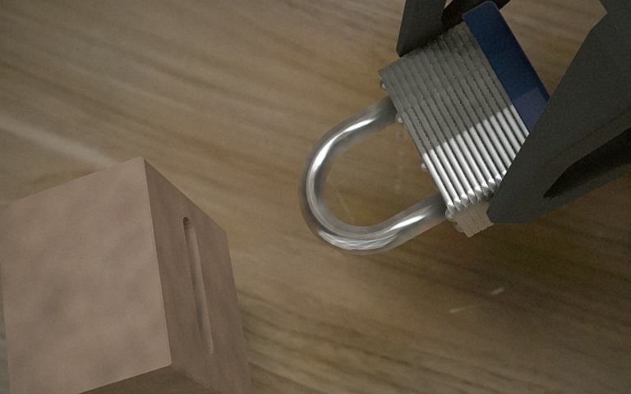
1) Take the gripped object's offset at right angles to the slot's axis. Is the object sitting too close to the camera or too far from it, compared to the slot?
Too far
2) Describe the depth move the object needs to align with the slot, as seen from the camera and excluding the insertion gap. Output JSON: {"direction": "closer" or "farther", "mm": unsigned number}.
{"direction": "closer", "mm": 3.7}
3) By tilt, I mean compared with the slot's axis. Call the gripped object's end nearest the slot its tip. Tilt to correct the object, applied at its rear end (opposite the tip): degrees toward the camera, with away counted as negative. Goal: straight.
4°
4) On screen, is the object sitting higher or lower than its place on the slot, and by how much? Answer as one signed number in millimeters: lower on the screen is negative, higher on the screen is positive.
+8.4 mm
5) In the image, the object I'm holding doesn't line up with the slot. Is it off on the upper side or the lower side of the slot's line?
upper
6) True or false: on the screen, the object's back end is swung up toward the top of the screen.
True
